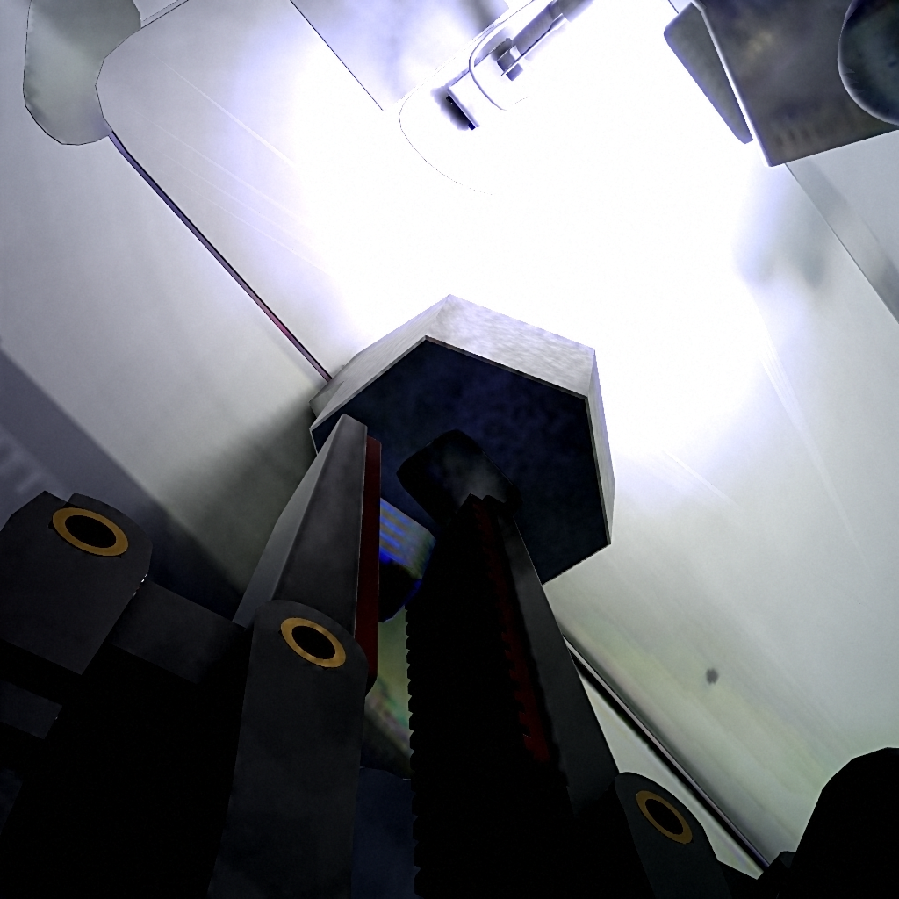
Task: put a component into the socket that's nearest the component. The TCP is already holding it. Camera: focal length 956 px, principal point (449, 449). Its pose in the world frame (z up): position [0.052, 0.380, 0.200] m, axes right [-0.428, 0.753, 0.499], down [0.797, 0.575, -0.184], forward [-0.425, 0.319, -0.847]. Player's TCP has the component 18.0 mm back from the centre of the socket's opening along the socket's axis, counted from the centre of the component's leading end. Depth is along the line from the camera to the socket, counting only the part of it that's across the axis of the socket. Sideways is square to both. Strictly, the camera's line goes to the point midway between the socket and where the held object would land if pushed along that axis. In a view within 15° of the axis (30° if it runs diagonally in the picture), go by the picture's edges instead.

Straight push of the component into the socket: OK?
Not yet. Turn the component 14° clockwise, as seen from its back end. Shift the component 9.6 mm to the right and 3.7 mm toward the viewer. Then push it straight in.

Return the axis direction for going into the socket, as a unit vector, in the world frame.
[-0.81, 0.16, -0.57]

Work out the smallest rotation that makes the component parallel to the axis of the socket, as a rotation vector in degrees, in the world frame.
[0, -1, 0]

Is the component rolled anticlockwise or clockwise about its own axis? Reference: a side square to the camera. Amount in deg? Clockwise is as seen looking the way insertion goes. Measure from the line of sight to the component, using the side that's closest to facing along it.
Clockwise, 11°

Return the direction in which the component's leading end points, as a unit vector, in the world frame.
[-0.82, 0.16, -0.55]
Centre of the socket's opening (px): (459, 487)
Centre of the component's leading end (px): (383, 533)
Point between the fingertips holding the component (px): (393, 523)
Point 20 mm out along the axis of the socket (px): (438, 544)
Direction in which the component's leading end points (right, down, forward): [0.20, -0.46, 0.86]
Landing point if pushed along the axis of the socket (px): (406, 483)
